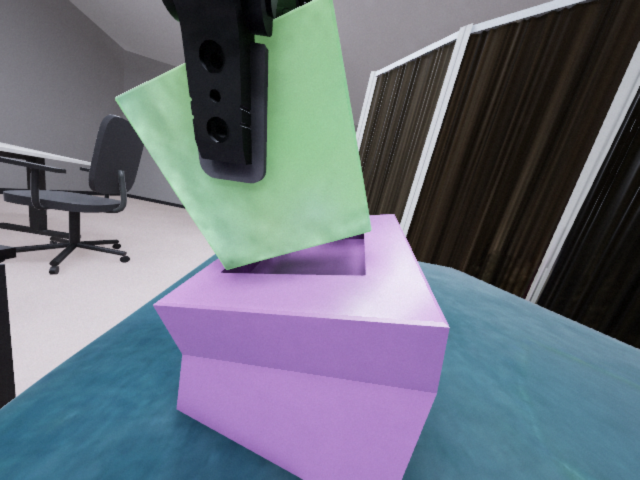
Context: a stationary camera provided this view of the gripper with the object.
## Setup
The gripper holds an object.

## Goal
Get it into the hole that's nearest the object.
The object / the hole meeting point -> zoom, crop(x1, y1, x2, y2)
crop(140, 40, 460, 360)
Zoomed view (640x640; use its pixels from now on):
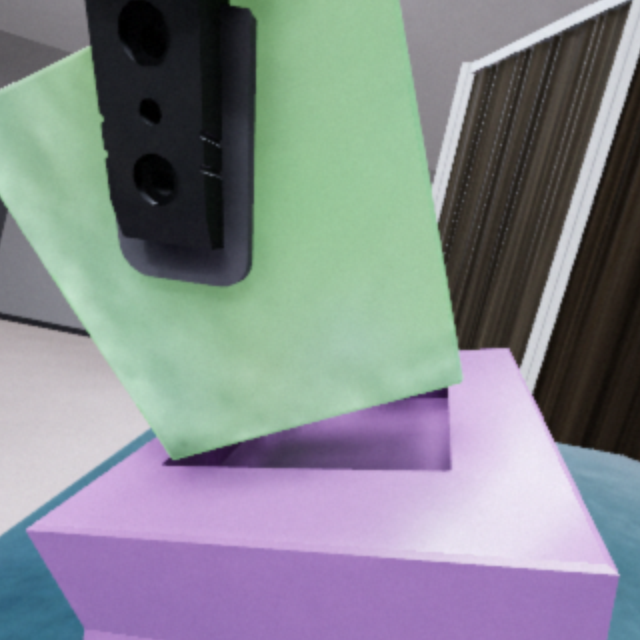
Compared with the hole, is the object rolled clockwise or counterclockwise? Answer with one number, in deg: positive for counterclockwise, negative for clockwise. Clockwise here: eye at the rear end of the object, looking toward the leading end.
10.1
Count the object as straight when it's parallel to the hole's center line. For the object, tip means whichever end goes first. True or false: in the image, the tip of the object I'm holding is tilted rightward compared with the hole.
True
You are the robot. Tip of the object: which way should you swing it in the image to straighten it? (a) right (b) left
b
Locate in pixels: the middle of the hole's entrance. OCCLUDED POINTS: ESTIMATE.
(331, 404)
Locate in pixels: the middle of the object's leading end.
(325, 373)
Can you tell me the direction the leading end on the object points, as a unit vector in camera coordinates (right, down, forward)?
[0.30, 0.88, 0.38]
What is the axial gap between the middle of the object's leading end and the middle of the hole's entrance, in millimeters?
10.1
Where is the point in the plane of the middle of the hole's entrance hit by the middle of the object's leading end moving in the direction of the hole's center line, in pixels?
(330, 403)
